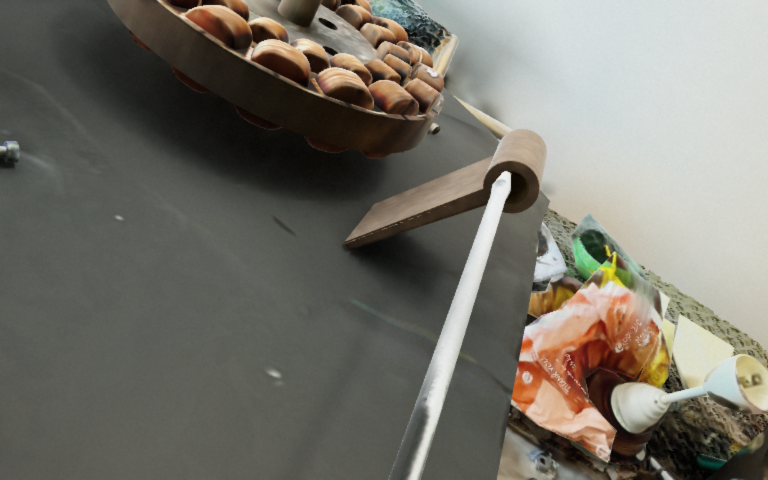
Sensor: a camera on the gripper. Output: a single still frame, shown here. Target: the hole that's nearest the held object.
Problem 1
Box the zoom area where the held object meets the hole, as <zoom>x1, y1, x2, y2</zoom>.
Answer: <zoom>420, 100, 560, 240</zoom>
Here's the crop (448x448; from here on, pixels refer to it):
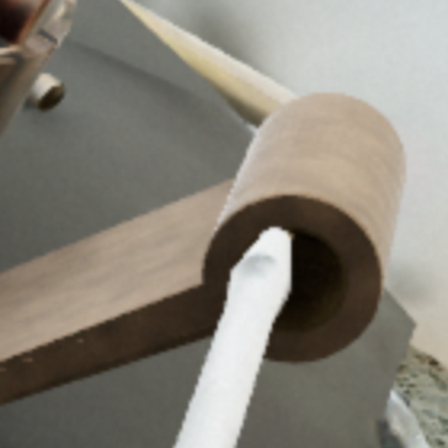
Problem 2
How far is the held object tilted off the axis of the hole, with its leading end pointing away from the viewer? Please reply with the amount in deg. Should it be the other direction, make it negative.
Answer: -1
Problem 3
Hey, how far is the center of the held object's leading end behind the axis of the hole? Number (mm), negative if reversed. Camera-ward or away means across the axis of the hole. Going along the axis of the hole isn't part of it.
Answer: -6
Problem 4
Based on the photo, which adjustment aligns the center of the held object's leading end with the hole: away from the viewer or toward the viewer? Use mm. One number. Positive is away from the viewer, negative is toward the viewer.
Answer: 6
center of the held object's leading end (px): [275, 242]
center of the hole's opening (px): [291, 280]
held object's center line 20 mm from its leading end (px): [251, 316]
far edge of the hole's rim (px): [275, 327]
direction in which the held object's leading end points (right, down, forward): [0.26, -0.41, 0.88]
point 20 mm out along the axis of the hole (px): [269, 349]
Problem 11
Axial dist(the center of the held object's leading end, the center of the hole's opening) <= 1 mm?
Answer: no
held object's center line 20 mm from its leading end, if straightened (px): [251, 311]
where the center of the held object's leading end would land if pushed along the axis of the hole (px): [284, 217]
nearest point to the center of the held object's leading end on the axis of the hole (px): [282, 307]
